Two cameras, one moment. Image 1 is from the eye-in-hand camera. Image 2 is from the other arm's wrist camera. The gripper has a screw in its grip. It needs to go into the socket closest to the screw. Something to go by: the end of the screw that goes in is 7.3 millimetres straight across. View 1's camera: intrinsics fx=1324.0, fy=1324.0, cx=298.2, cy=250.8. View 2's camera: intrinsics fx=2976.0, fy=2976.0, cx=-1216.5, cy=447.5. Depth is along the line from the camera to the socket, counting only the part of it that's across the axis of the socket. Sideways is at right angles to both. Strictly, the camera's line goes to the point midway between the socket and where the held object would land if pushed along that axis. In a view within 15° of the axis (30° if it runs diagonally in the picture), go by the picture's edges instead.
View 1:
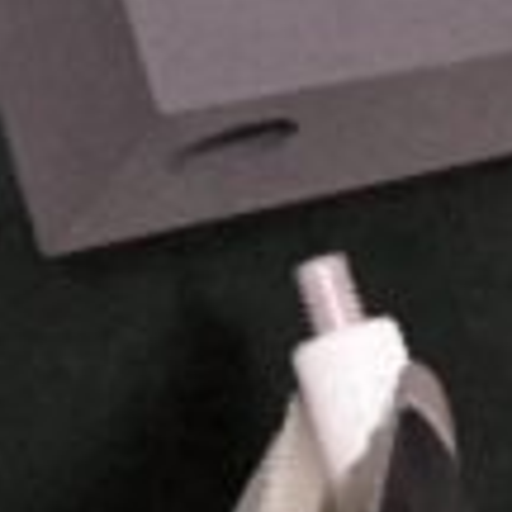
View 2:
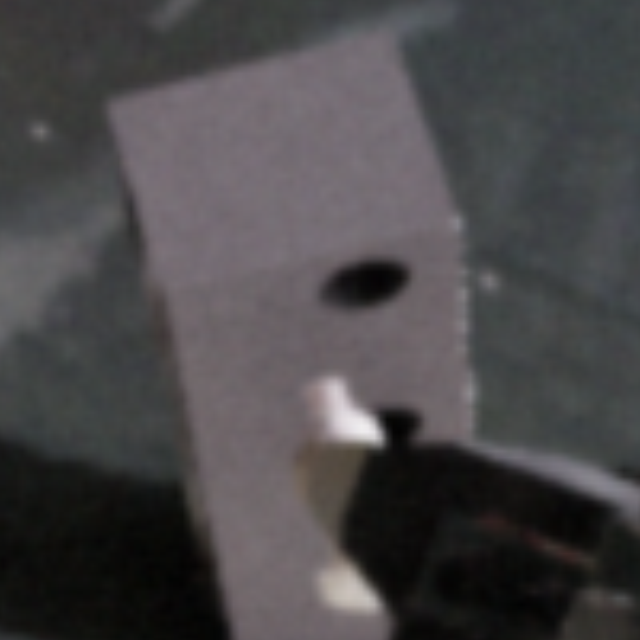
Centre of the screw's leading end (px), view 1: (317, 259)
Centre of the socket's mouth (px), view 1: (231, 147)
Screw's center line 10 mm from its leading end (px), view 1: (365, 406)
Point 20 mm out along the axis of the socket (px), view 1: (336, 469)
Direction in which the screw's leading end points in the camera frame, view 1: [-0.31, -0.94, 0.14]
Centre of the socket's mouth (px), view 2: (364, 285)
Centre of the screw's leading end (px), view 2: (323, 386)
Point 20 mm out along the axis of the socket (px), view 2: (419, 450)
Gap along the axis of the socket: 6.8 mm
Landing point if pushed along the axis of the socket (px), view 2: (306, 331)
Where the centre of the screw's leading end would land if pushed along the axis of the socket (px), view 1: (284, 161)

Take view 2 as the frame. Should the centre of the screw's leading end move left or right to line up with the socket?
Right

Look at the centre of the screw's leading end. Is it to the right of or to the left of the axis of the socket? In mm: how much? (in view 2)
Left, 6.3 mm

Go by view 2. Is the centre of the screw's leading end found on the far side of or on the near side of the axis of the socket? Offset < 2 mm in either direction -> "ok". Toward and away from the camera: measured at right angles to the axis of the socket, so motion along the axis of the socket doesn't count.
Far side
